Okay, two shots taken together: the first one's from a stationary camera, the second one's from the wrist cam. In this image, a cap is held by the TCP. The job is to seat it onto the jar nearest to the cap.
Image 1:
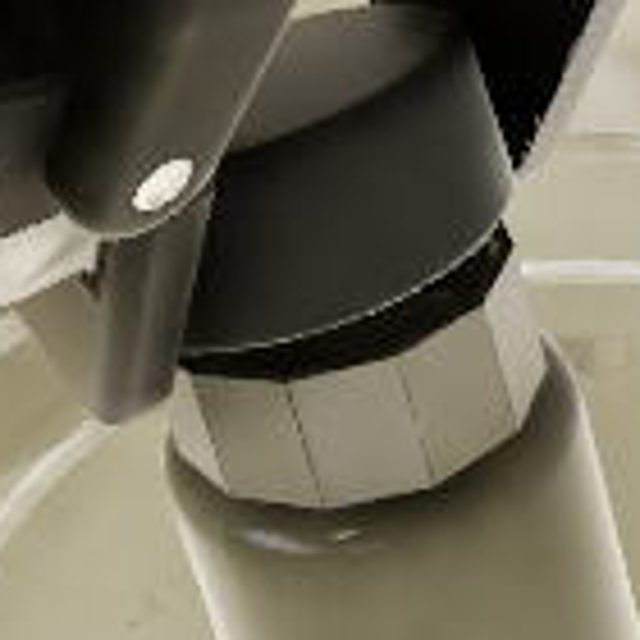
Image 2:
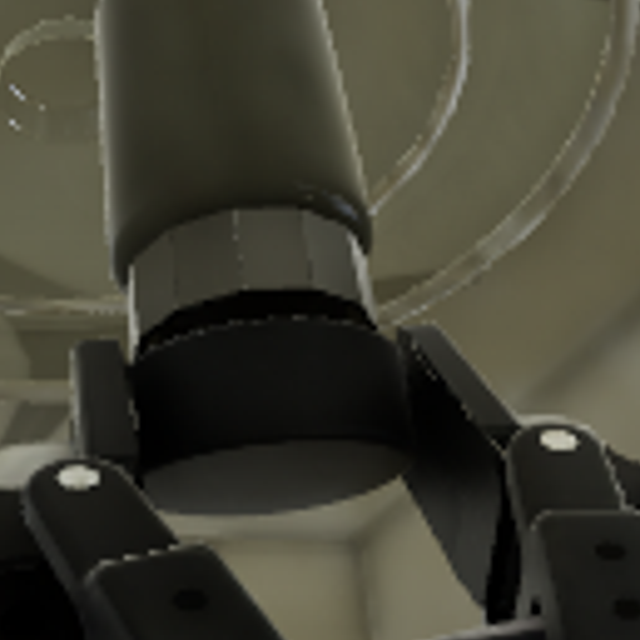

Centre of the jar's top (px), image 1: (317, 267)
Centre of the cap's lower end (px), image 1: (298, 242)
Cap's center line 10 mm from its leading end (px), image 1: (264, 150)
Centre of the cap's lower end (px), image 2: (258, 372)
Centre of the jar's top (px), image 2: (255, 352)
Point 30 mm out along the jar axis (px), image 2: (278, 544)
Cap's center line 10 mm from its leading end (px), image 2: (265, 436)
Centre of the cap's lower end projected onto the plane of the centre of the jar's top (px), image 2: (256, 356)
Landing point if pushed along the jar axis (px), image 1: (305, 265)
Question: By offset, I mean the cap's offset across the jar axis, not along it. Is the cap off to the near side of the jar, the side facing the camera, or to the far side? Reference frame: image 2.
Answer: far
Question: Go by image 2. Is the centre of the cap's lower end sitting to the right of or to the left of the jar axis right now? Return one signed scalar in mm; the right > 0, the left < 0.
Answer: 0.1
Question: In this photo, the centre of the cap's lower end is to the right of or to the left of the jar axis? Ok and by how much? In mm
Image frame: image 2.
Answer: 0.1 mm right
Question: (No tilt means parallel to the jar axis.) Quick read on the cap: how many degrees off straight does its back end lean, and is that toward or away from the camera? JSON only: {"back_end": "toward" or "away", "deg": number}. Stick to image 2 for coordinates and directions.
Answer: {"back_end": "away", "deg": 6}
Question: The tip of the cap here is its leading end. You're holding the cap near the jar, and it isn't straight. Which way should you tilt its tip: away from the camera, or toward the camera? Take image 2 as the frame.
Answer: away
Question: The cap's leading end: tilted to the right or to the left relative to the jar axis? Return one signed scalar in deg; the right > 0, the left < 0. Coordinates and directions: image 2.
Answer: 1
